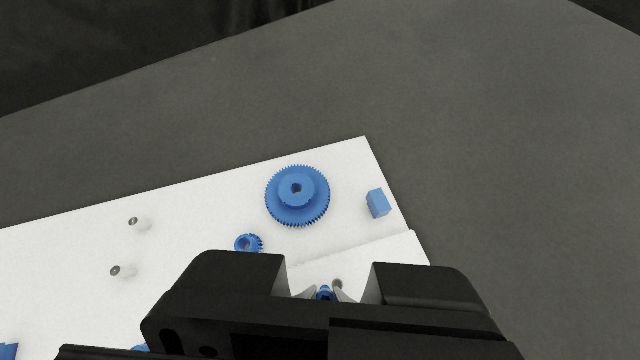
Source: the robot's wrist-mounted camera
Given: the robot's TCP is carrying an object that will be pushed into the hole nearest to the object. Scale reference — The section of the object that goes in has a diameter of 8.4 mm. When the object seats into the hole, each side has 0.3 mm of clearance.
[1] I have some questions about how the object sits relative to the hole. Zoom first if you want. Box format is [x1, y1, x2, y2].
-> [280, 240, 380, 340]
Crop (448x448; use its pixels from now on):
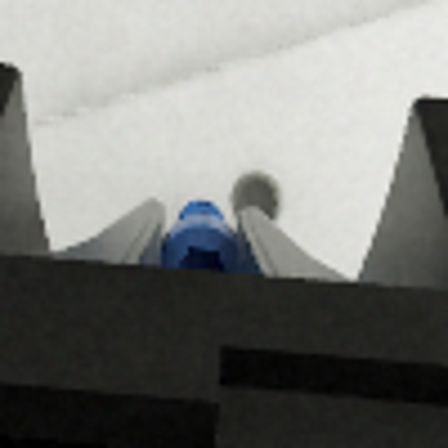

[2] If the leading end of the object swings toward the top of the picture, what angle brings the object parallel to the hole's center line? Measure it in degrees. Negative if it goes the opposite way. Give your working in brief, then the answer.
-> Leading end at [201, 224]
20 mm back along its center line: [198, 255]
If it were straight, that would be at [201, 223]
The difference has a component of 32.1 px toward the bottom of the picture
At about 7.47 px/mm, that's 32.1 / 7.47 = 4.3 mm
Its back end leans asin(4.3 / 20) = 12° that way, so its leading end points toward the top of the picture
Answer: -12

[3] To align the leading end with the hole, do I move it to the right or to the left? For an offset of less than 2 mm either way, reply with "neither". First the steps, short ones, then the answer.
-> Leading end at [201, 224], hole at [256, 199]
Gap along the axis ≈ 2.8 mm
Pushed straight in, it lands at [201, 224]
Its miss has a component of 56.2 px to the left
Scale that way ≈ 5.85 px/mm
Offset = 56.2 / 5.85 = 9.6 mm
Answer: right

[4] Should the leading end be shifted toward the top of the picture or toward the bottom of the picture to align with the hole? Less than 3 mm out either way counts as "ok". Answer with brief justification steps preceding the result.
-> Leading end at [201, 224], hole at [256, 199]
Gap along the axis ≈ 2.8 mm
Pushed straight in, it lands at [201, 224]
Its miss has a component of 25.1 px toward the bottom of the picture
Scale that way ≈ 6.46 px/mm
Offset = 25.1 / 6.46 = 3.9 mm
Answer: up
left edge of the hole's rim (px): [230, 199]
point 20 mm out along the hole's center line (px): [263, 196]
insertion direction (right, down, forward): [0.02, 0.44, 0.90]
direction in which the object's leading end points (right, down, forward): [0.04, 0.24, 0.97]
